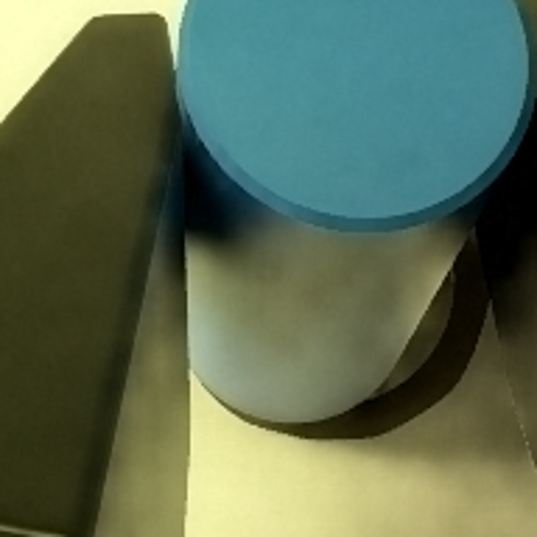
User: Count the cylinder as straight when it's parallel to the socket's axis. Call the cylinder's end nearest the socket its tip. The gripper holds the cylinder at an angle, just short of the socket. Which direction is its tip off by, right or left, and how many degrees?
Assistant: Left, 8 degrees
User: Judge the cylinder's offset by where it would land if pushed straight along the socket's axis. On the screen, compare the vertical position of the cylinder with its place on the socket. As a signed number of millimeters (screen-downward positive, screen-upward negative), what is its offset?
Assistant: +2 mm
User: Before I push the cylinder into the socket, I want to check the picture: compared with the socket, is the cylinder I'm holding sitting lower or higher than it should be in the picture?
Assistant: lower
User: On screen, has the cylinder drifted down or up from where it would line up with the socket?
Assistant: Down
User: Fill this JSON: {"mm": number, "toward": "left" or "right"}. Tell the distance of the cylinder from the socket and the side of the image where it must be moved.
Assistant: {"mm": 2, "toward": "right"}
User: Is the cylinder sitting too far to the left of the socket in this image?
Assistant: Yes
